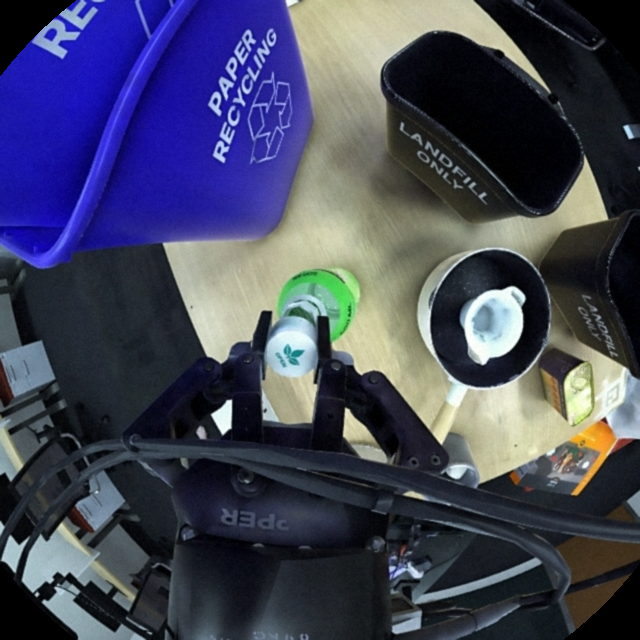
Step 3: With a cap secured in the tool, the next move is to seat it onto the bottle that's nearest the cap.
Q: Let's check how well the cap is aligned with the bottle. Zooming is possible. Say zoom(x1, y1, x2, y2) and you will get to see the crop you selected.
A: zoom(240, 280, 350, 390)
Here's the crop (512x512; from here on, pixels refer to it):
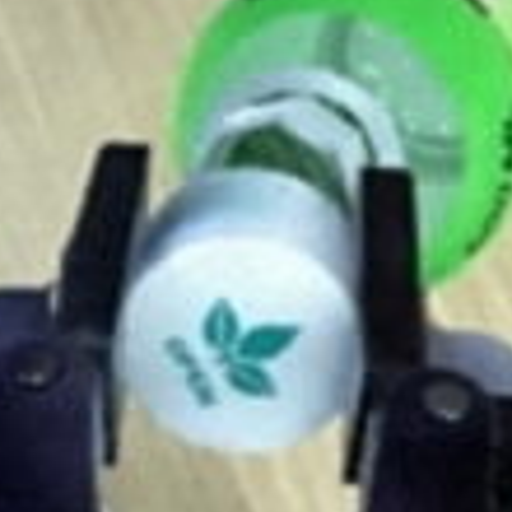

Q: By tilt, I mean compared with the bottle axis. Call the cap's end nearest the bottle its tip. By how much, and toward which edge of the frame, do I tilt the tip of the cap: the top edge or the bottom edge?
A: 12° toward the bottom edge

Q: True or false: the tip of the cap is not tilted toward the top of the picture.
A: False

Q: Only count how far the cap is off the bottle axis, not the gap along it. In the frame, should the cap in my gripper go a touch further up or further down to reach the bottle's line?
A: up

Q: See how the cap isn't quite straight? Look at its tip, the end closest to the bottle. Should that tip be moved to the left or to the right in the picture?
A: Right

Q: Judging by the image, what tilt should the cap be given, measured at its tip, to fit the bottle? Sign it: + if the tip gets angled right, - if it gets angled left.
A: 12°
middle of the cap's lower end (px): [247, 272]
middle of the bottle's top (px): [265, 199]
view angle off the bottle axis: 19°
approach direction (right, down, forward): [0.17, -0.19, 0.97]
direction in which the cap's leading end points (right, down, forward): [-0.05, -0.39, 0.92]
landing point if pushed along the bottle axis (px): [263, 257]
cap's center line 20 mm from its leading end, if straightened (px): [202, 315]
